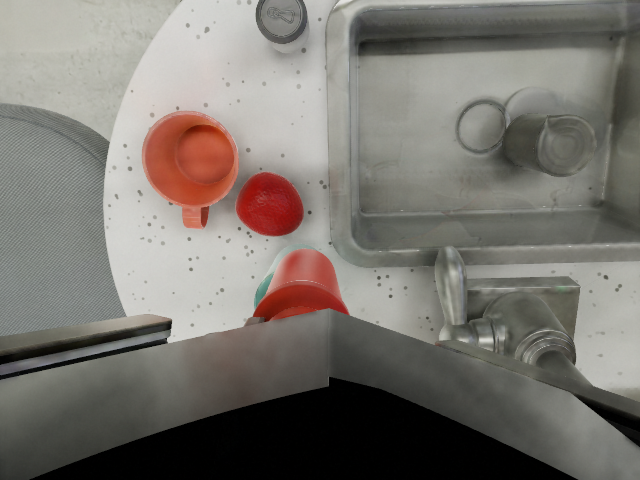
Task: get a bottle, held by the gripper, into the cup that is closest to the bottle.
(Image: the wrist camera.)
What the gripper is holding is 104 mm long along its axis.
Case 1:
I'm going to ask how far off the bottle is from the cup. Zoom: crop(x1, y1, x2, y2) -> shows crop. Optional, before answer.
crop(200, 110, 460, 370)
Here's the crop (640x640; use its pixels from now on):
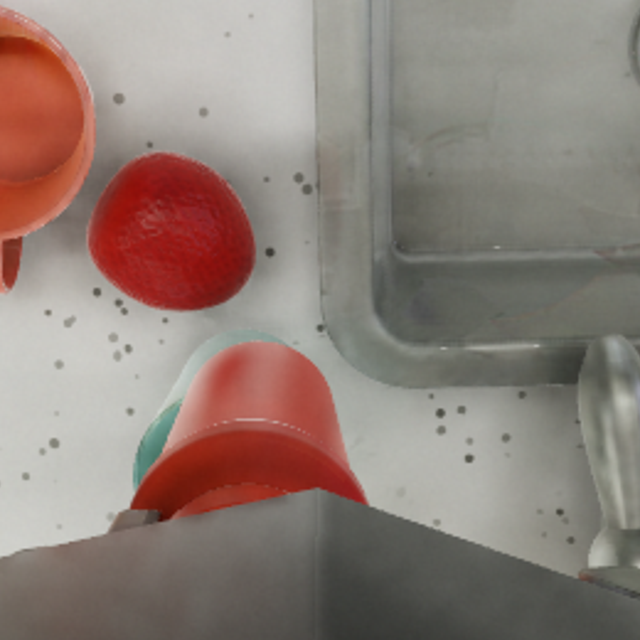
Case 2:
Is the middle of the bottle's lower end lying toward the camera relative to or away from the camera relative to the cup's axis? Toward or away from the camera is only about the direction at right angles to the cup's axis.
toward
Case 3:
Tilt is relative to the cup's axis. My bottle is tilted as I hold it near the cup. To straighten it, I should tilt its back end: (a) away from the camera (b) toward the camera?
a
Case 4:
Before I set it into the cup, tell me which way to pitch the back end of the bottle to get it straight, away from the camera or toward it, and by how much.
Away from the camera by 4°
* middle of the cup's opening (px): (232, 481)
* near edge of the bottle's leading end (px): (268, 339)
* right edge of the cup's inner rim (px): (325, 492)
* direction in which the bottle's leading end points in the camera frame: [-0.01, -0.20, 0.98]
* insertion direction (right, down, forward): [0.01, -0.28, 0.96]
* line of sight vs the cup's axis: 24 deg
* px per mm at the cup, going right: 4.1
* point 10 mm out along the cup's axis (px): (229, 498)
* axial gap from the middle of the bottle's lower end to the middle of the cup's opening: 31.2 mm
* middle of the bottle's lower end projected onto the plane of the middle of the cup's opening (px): (264, 364)
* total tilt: 4 deg
